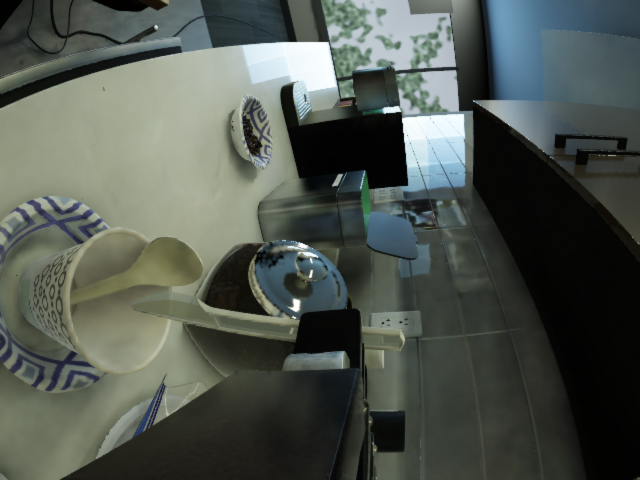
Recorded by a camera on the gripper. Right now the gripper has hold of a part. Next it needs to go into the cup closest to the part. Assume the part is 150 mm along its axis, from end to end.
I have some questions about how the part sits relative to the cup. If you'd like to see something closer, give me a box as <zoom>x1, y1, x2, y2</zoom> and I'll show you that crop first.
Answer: <zoom>0, 190, 250, 440</zoom>
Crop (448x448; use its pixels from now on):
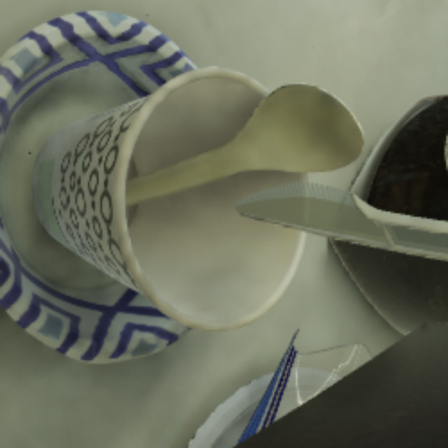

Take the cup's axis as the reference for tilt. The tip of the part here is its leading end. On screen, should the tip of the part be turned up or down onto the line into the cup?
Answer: down

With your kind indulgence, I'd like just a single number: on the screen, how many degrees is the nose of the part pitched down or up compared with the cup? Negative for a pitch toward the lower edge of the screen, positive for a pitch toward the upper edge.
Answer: +5.4°

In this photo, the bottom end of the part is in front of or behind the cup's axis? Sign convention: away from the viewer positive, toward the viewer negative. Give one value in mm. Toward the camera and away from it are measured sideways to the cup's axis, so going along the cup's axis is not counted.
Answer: 0.5

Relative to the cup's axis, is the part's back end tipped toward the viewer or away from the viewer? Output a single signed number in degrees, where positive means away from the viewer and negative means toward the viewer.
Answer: -5.7

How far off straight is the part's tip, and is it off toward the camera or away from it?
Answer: 5.7°, away from the camera
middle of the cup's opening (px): (227, 201)
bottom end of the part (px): (234, 207)
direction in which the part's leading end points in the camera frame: [-0.94, 0.00, 0.35]
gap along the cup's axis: 3.2 mm
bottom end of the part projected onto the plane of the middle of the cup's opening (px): (228, 207)
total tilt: 7.9°
